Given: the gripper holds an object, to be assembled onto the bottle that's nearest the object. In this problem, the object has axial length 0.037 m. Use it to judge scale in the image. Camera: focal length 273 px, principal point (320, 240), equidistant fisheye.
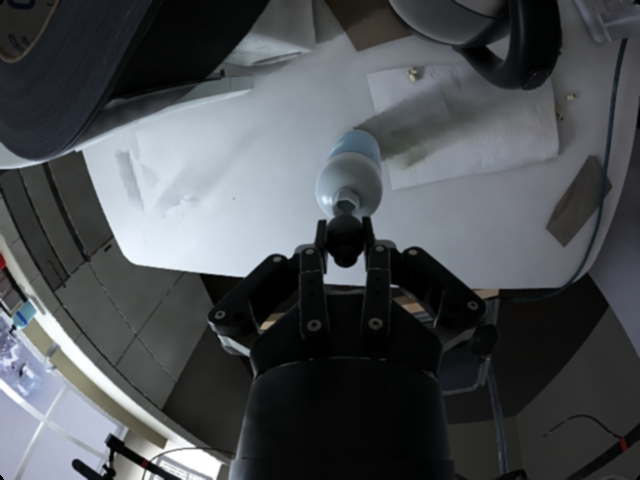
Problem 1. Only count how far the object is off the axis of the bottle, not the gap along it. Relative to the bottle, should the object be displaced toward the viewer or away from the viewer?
Toward the viewer
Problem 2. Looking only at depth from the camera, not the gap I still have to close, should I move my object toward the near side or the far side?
Toward the near side.
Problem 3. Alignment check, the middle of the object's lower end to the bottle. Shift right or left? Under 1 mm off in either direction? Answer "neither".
left
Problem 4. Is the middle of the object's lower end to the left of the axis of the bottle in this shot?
no
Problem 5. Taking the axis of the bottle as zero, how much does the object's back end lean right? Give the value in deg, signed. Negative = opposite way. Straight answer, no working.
6
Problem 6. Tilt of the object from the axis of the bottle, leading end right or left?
left
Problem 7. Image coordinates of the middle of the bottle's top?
(344, 210)
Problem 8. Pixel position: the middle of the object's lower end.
(345, 229)
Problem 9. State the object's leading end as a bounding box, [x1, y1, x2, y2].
[326, 213, 363, 244]
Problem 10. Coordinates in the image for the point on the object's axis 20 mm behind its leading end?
(345, 245)
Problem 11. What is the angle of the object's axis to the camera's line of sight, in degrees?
32
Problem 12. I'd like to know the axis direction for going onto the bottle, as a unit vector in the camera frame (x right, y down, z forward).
[0.17, -0.55, 0.82]
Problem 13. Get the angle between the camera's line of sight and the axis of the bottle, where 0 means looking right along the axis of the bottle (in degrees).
28
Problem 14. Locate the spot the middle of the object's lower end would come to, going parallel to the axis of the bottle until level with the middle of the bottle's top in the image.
(347, 215)
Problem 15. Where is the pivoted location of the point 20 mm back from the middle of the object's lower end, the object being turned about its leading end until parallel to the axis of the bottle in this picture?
(342, 244)
